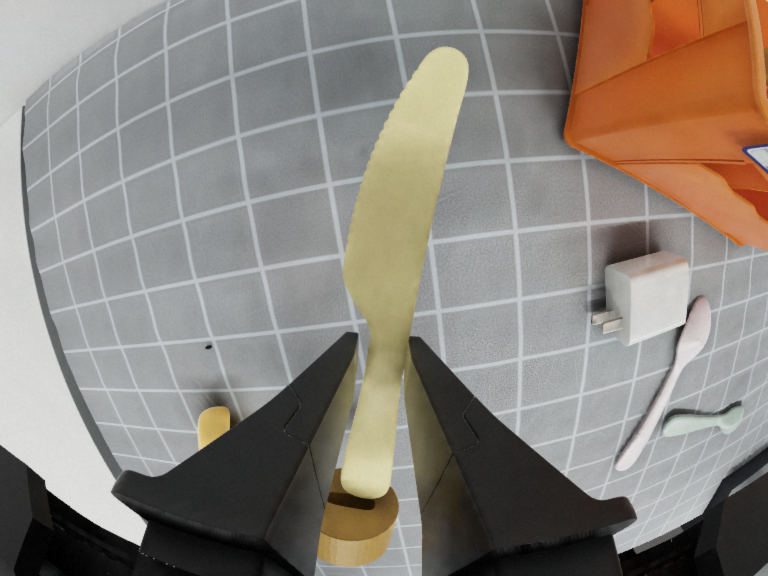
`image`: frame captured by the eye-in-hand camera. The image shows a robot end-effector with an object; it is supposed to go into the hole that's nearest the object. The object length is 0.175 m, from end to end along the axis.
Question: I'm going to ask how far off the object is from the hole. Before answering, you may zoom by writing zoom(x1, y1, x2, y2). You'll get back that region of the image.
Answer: zoom(250, 300, 480, 530)
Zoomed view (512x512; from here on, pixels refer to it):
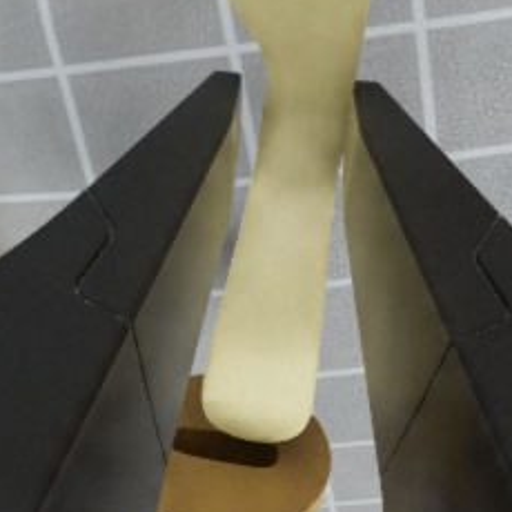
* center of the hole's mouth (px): [223, 447]
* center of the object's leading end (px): [251, 436]
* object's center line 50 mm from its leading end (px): [274, 288]
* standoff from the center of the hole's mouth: 0.0027 m
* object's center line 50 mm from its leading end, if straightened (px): [275, 261]
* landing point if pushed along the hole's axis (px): [250, 443]
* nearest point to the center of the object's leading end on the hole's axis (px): [223, 439]
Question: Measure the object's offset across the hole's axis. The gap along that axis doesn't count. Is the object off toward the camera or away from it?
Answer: away
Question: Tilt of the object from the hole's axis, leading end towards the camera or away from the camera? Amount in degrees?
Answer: away, 8°
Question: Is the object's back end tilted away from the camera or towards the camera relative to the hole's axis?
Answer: towards
